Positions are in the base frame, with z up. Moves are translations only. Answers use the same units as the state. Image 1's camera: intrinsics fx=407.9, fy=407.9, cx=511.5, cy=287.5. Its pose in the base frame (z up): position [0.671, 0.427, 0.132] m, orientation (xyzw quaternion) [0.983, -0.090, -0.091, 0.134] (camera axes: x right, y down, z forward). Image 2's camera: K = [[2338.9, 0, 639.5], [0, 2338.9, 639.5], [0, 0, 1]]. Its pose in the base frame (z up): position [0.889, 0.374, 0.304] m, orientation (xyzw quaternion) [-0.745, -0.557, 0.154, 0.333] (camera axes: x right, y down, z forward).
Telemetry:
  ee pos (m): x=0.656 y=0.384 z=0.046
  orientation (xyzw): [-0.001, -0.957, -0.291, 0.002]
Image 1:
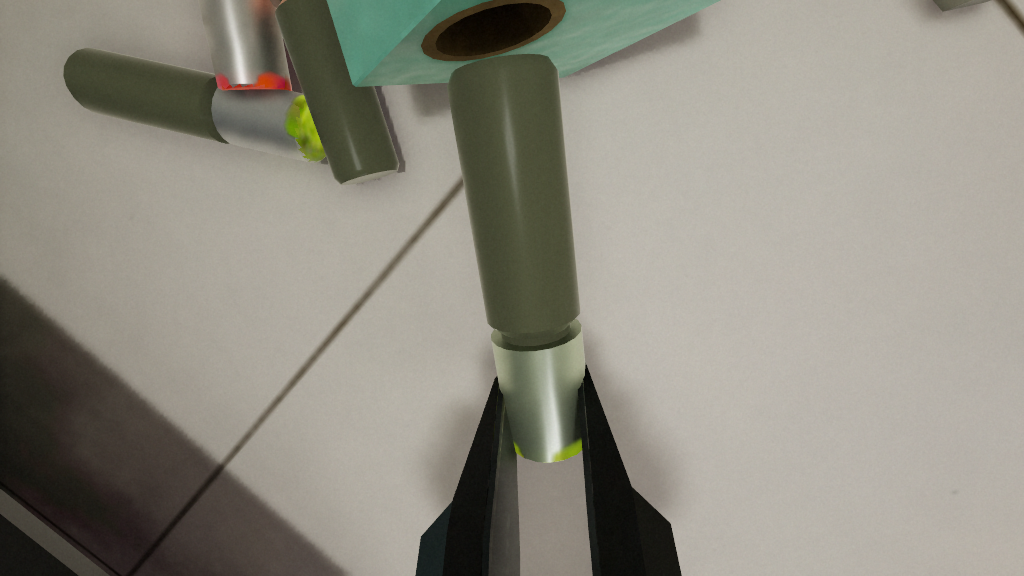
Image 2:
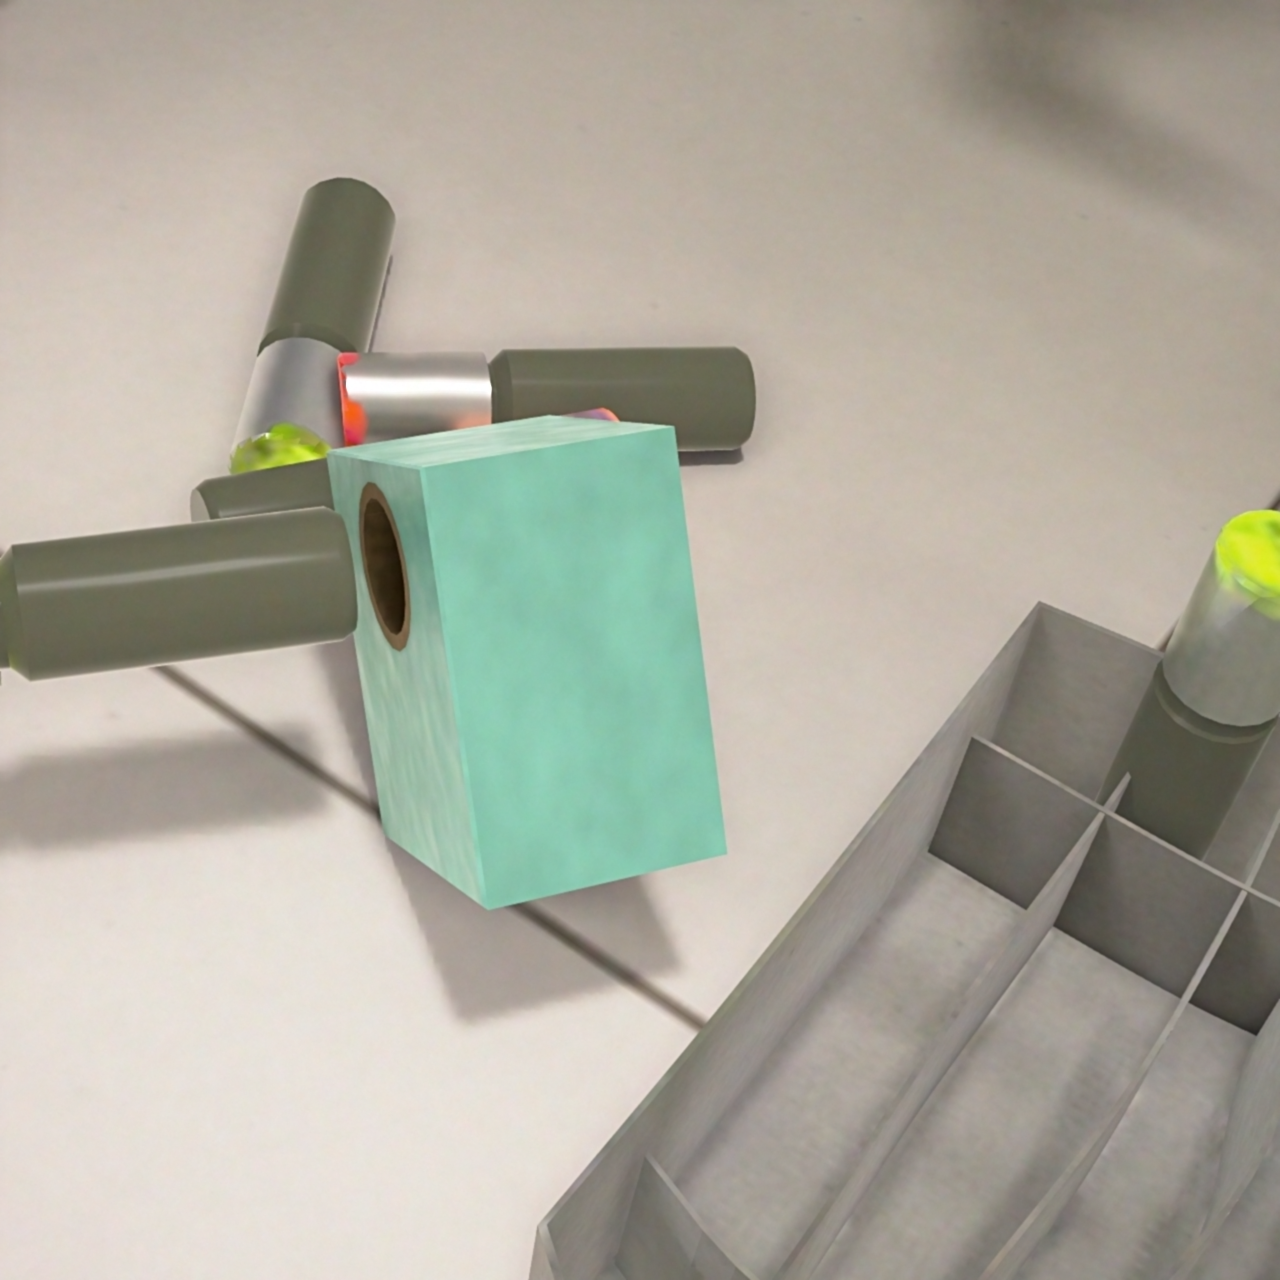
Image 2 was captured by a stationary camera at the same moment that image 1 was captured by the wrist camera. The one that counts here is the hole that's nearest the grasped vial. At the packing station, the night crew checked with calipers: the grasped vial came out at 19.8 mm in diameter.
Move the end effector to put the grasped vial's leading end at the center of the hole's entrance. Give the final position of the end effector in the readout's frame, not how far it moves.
x=0.656 y=0.390 z=0.046
